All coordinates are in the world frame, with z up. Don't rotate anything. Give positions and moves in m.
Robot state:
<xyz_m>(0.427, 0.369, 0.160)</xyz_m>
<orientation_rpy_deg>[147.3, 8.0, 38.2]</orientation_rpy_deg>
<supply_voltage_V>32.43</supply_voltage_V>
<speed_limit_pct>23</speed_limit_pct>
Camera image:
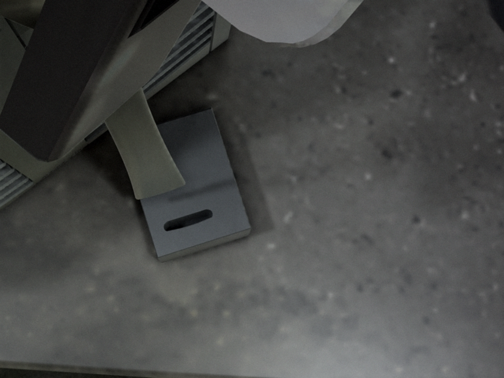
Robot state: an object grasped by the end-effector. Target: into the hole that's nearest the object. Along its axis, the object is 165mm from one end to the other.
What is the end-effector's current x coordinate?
0.427 m
